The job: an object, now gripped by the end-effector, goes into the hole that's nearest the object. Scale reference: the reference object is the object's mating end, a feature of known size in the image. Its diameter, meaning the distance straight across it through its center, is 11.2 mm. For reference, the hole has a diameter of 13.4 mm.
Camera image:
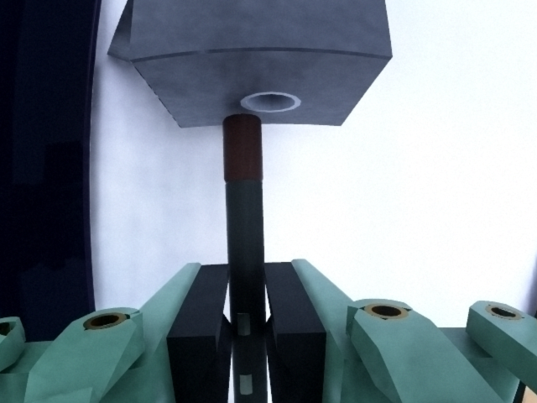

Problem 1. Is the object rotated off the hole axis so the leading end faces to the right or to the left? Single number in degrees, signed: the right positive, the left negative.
-1
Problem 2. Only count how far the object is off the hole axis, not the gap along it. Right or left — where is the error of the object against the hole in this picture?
Left
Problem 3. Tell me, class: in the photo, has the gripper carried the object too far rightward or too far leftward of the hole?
It has carried it too far leftward.
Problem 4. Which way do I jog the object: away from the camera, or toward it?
toward
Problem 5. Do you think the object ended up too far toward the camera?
No
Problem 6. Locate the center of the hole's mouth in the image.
(270, 102)
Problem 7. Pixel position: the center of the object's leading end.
(241, 118)
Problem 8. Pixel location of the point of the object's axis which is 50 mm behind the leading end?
(247, 286)
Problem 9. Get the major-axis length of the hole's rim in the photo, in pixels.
49 px
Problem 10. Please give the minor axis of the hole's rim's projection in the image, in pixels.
16 px
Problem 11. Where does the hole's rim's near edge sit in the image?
(271, 94)
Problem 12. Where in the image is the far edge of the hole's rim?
(269, 110)
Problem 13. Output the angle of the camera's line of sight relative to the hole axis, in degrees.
69°
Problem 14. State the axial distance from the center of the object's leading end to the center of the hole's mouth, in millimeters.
3 mm
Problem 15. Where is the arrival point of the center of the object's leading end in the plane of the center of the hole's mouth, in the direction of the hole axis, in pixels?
(241, 110)
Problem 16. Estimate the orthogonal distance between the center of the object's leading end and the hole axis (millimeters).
10 mm
